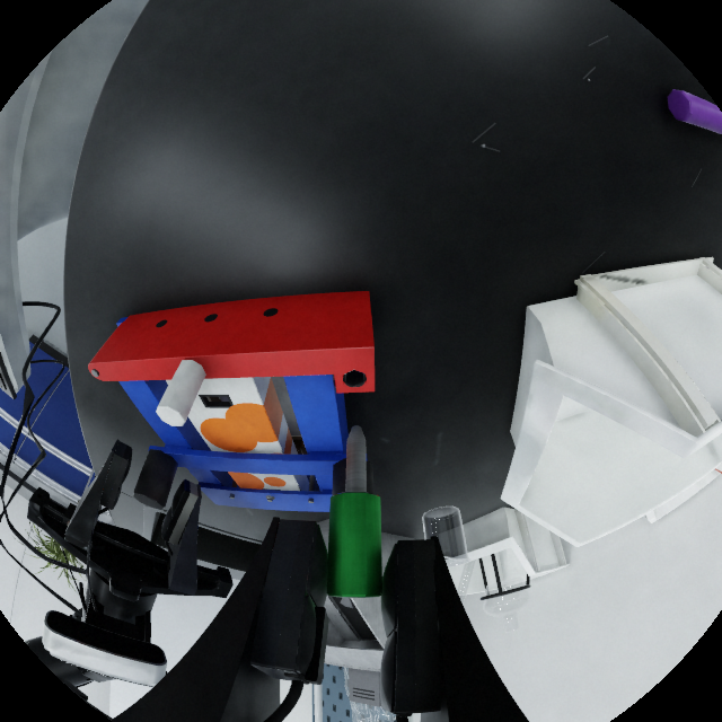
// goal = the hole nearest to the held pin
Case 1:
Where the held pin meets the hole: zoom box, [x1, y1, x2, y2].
[270, 320, 480, 530]
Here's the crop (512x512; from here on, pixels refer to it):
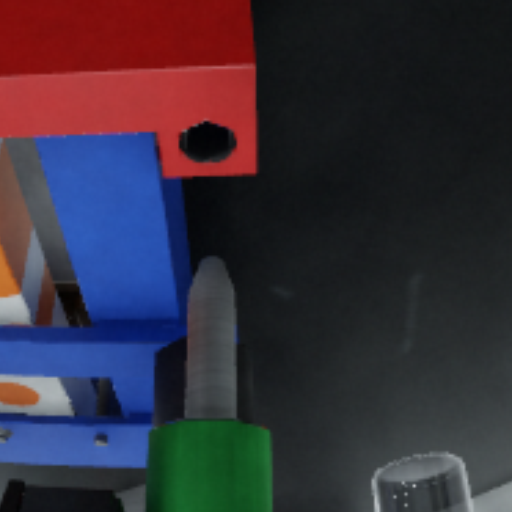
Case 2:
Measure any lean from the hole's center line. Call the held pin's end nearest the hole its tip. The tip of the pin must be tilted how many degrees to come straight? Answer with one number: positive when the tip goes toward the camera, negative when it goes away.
-6°
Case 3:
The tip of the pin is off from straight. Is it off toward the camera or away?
toward
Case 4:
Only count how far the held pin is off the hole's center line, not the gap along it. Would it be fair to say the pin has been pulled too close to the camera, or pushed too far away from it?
pulled
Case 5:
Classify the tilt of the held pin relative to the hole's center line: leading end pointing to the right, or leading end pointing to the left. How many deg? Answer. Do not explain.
Right, 1°
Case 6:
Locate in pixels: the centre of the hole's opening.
[207, 144]
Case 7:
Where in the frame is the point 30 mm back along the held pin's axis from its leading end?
[209, 480]
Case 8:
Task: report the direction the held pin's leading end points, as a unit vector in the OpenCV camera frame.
[0.00, -0.74, 0.67]
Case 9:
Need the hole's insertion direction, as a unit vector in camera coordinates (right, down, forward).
[-0.02, -0.67, 0.75]
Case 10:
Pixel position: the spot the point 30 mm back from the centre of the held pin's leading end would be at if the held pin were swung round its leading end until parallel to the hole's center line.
[216, 473]
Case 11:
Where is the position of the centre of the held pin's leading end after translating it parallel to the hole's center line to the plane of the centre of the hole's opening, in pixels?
[210, 123]
